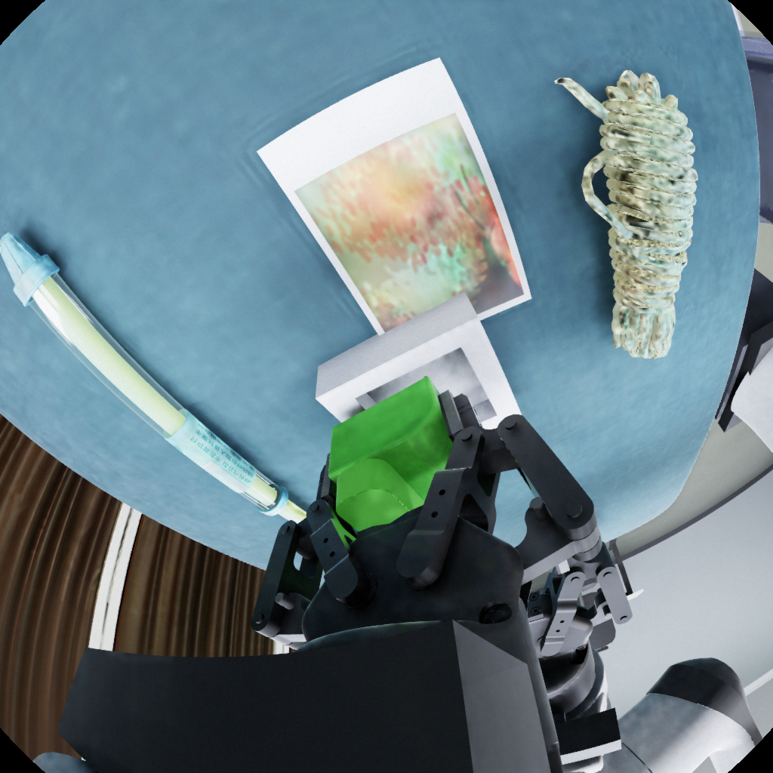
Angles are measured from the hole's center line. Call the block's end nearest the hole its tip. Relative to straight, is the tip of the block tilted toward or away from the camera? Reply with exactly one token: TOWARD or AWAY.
AWAY
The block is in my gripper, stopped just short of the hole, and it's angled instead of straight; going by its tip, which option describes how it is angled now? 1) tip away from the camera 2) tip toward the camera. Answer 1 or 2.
1
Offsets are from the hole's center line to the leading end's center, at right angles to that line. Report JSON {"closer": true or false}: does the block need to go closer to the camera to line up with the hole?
{"closer": true}
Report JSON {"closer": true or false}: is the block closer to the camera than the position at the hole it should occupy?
{"closer": false}
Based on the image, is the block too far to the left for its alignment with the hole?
Yes
